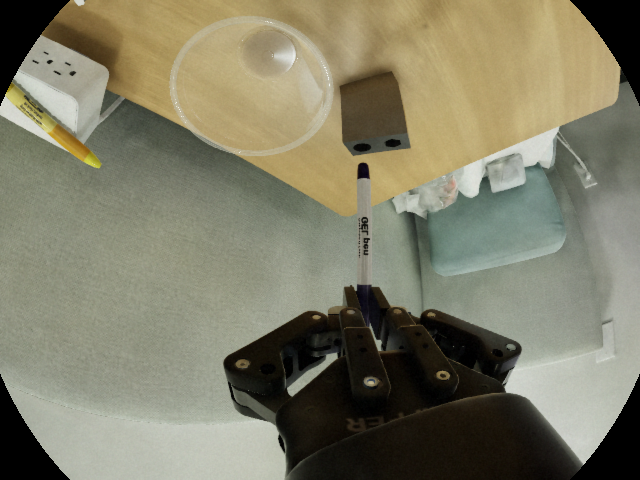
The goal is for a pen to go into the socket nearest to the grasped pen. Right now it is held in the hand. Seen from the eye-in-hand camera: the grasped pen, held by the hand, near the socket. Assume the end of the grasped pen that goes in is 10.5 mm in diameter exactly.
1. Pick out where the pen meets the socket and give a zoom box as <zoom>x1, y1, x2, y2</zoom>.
<zoom>300, 140, 400, 240</zoom>
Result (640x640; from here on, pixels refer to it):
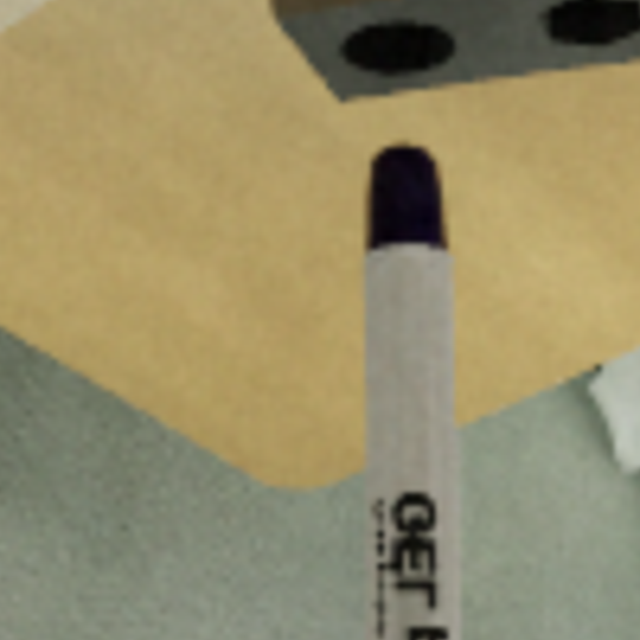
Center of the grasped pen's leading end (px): (402, 149)
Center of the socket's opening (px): (398, 48)
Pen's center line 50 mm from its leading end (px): (411, 558)
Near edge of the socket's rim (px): (396, 21)
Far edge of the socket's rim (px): (399, 74)
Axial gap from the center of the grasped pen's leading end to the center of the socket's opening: 12.2 mm
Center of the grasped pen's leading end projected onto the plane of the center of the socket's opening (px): (397, 60)
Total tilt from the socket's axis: 1 degree
